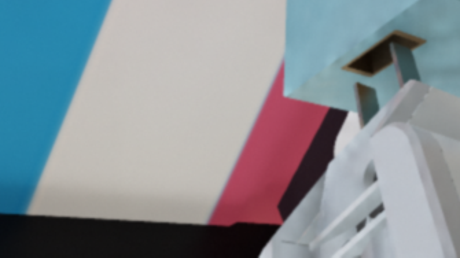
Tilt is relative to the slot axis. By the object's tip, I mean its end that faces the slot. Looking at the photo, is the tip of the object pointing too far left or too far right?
It's pointing too far left.
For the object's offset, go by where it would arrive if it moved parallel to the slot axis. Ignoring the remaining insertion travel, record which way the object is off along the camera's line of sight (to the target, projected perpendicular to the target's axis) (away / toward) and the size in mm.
Toward, 2 mm
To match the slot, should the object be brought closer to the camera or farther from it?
Farther
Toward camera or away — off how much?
2 mm toward the camera.
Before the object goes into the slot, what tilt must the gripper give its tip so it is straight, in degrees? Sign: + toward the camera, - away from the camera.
+17°
